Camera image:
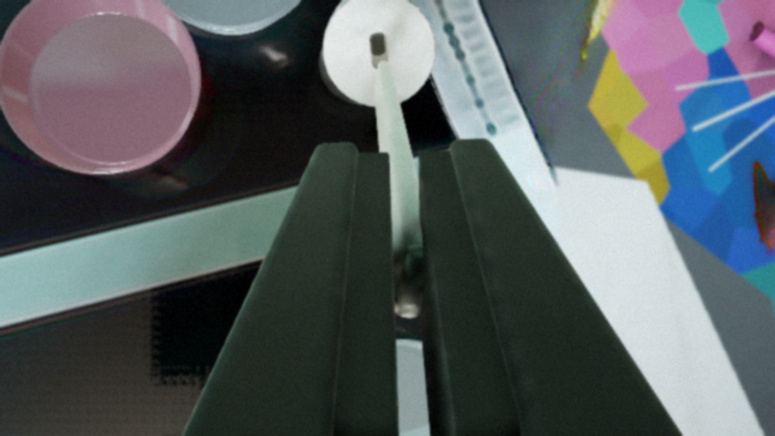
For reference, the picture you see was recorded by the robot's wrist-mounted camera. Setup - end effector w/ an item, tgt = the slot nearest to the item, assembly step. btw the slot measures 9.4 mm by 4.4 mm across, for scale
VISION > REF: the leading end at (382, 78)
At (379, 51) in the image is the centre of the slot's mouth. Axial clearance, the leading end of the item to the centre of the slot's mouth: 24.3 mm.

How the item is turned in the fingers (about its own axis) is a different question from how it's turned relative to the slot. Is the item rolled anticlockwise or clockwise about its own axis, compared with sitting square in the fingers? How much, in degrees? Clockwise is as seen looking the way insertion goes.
12° clockwise
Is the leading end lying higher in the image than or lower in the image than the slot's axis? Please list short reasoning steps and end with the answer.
Leading end at (382, 78), slot at (379, 51)
Gap along the axis ≈ 24.3 mm
Pushed straight in, it lands at (379, 64)
Its miss has a component of 13.1 px toward the bottom of the picture
Scale that way ≈ 3.88 px/mm
Offset = 13.1 / 3.88 = 3.4 mm
=> lower
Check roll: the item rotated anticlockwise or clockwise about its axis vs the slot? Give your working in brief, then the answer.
Across its leading end, its midline runs from (375, 77) to (388, 79)
Matched to the slot, that would run from (375, 79) to (388, 77)
So it's rolled about 16° clockwise
=> clockwise
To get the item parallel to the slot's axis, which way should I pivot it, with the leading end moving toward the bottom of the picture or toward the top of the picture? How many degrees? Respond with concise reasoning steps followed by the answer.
Leading end at (382, 78)
50 mm back along its center line: (390, 130)
If it were straight, that would be at (390, 124)
The difference has a component of 6.1 px toward the bottom of the picture
At about 5.87 px/mm, that's 6.1 / 5.87 = 1.0 mm
Its back end leans asin(1.0 / 50) = 1° that way, so its leading end points toward the top of the picture
=> 1° down
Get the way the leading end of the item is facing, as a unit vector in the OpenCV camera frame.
[-0.03, -0.35, 0.93]
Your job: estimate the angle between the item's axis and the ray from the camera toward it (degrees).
10
